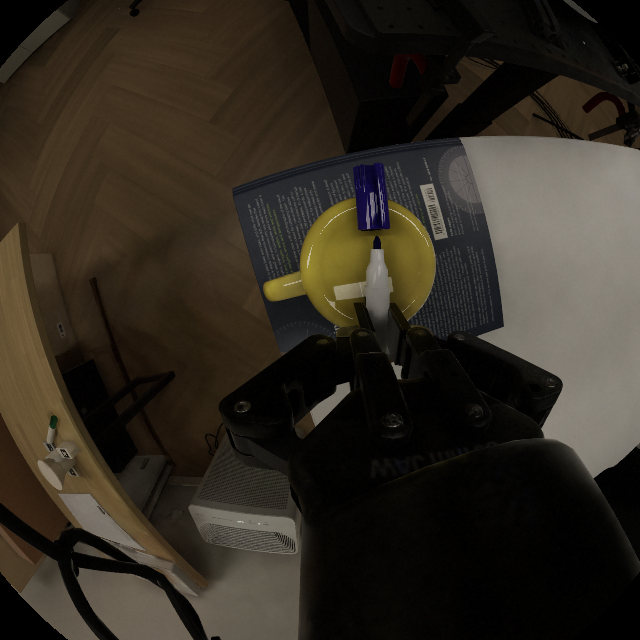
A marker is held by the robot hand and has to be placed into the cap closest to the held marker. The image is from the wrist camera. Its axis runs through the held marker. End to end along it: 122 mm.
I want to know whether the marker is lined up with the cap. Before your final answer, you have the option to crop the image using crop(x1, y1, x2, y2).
crop(330, 180, 430, 280)
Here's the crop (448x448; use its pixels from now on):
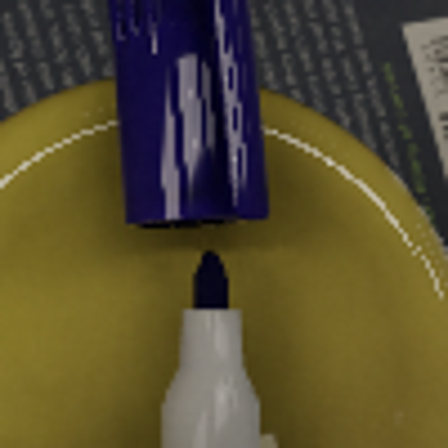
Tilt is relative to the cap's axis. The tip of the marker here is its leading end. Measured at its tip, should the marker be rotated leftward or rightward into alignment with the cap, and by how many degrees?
Leftward, 3°
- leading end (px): (210, 250)
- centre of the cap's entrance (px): (186, 224)
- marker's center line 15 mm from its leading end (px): (211, 369)
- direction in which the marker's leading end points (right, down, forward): [-0.02, -0.97, -0.25]
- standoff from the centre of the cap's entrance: 4 mm
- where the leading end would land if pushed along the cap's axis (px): (208, 221)
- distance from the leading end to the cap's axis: 4 mm
